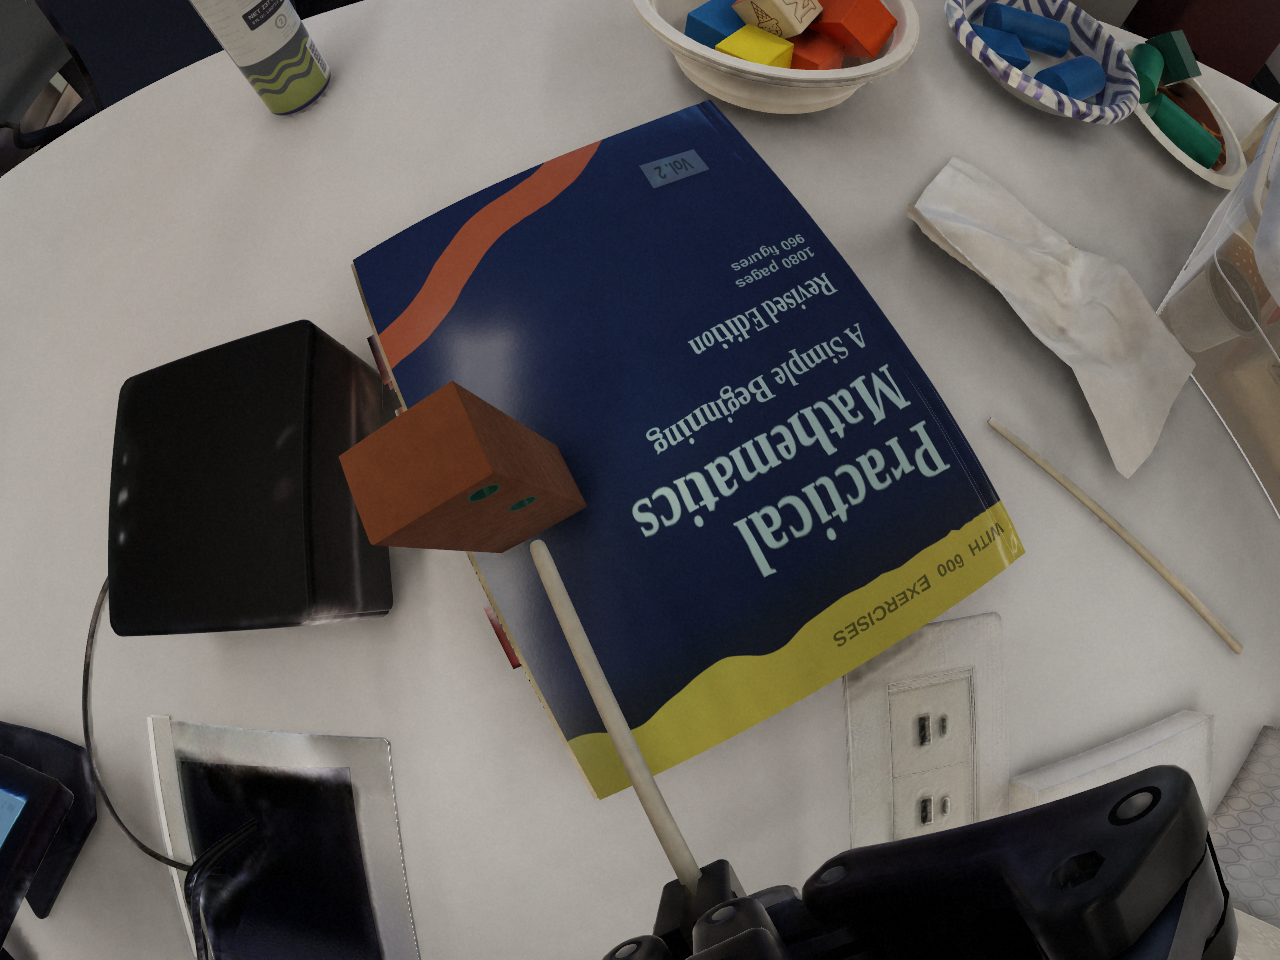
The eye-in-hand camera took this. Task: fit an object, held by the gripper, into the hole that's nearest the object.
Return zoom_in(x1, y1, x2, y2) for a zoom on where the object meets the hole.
zoom_in(420, 440, 620, 640)
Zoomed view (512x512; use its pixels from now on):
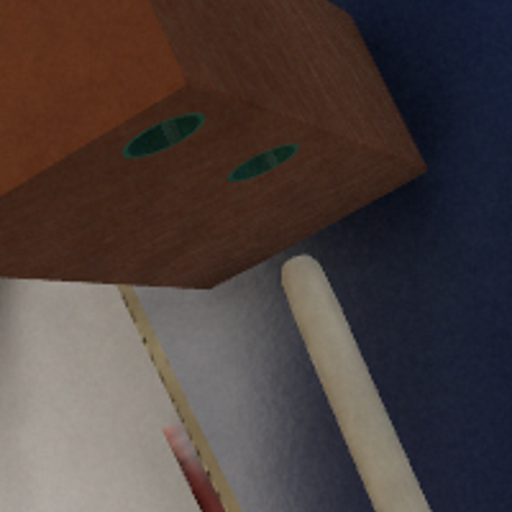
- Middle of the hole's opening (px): (263, 163)
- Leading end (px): (297, 264)
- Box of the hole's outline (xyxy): [231, 146, 294, 179]
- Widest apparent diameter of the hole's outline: 69 px
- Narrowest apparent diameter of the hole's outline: 17 px
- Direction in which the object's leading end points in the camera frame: [-0.42, -0.76, 0.49]
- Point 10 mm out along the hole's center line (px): (303, 246)
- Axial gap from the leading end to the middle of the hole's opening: 12.3 mm
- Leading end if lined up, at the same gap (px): (312, 266)
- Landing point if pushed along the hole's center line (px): (246, 158)
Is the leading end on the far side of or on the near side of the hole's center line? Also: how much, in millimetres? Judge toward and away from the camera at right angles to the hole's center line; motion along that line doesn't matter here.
4.9 mm to the near side
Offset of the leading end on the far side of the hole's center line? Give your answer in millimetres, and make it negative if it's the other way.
-4.9
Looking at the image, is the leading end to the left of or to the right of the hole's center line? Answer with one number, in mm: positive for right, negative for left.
-1.3
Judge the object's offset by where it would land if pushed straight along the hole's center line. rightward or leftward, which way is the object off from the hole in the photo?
leftward
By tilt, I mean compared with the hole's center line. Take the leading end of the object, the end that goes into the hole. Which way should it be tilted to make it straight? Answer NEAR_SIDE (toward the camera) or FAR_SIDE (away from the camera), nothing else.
NEAR_SIDE
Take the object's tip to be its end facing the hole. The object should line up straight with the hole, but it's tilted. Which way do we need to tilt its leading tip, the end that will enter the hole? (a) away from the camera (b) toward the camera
b
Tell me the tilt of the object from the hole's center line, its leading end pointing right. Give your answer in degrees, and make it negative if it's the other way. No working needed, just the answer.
3
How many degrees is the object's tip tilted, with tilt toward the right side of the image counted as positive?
3°
